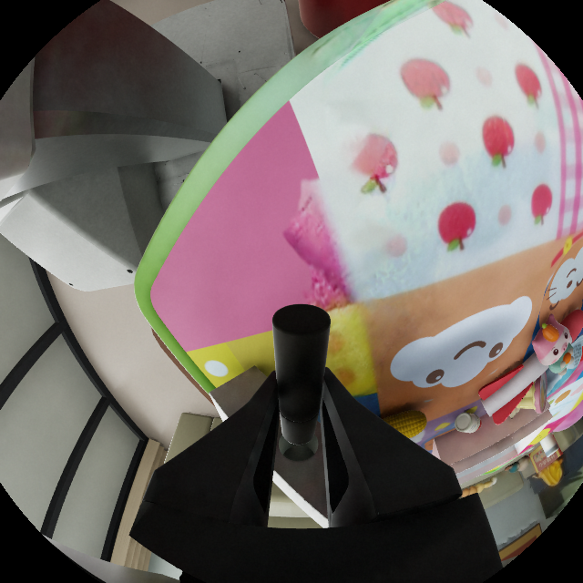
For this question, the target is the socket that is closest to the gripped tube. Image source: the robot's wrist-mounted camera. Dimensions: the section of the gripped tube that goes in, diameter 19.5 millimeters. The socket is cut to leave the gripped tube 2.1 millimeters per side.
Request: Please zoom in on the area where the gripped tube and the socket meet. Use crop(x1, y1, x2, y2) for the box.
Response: crop(220, 290, 410, 480)
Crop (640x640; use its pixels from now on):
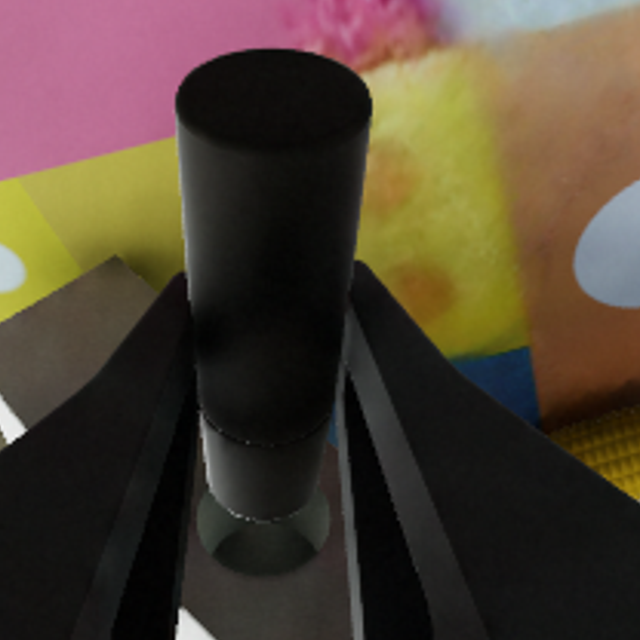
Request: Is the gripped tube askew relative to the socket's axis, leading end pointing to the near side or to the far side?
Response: Near side
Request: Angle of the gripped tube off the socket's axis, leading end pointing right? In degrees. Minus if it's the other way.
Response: -2
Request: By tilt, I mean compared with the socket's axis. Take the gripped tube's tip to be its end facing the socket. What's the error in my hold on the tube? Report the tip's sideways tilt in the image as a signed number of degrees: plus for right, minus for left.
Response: -2°
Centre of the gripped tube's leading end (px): (263, 477)
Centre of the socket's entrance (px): (263, 517)
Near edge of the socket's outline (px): (265, 577)
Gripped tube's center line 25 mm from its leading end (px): (266, 388)
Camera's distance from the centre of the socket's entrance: 15.4 cm
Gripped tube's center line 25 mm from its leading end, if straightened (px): (261, 401)
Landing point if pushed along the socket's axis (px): (264, 516)
